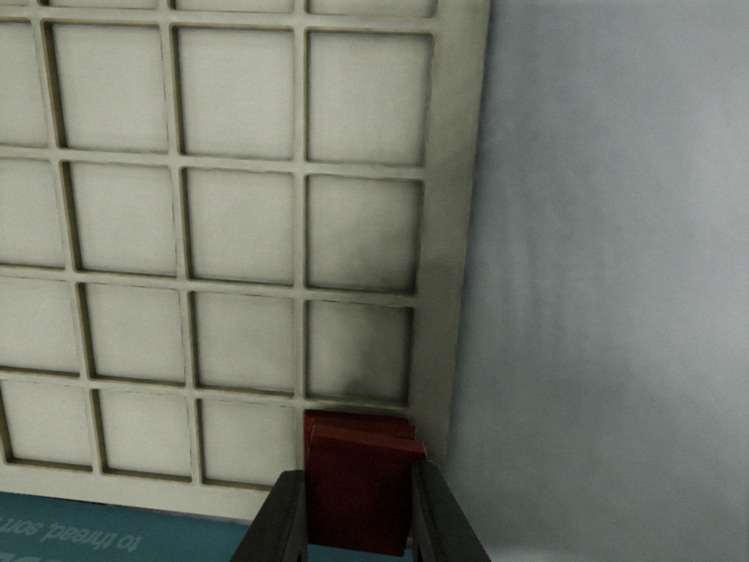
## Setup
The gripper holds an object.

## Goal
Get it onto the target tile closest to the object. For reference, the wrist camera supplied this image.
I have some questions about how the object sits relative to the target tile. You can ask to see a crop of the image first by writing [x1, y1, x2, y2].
[260, 340, 460, 540]
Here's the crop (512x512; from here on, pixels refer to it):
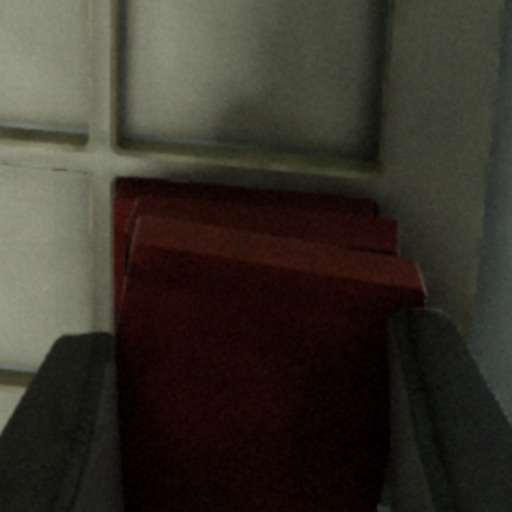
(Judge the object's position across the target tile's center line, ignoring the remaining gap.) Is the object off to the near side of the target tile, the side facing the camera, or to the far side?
near
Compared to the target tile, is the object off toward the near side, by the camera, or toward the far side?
Toward the near side, 2 mm.
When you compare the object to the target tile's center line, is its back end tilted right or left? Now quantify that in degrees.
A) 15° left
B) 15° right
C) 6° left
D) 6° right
D
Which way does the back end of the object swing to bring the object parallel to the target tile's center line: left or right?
left
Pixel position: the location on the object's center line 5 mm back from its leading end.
[253, 402]
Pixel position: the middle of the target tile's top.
[254, 357]
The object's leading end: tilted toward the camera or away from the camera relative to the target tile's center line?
away
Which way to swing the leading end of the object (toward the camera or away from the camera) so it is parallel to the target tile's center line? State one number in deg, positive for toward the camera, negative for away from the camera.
7
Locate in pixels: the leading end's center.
[252, 366]
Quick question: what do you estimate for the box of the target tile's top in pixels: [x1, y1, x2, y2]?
[120, 224, 400, 484]
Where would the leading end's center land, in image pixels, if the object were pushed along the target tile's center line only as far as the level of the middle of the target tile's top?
[258, 336]
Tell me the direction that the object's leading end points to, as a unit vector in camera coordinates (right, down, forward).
[-0.04, -0.14, 0.99]
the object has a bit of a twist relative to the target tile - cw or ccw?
cw
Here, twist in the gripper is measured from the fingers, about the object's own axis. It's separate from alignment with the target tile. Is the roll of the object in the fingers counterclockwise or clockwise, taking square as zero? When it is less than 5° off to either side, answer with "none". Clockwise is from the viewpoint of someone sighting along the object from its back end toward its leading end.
clockwise
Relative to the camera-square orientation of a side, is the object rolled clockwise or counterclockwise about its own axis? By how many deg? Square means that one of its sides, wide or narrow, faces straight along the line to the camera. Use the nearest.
12° clockwise
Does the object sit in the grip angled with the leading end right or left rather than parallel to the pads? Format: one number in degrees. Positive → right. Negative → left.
0
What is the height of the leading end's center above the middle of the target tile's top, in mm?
4
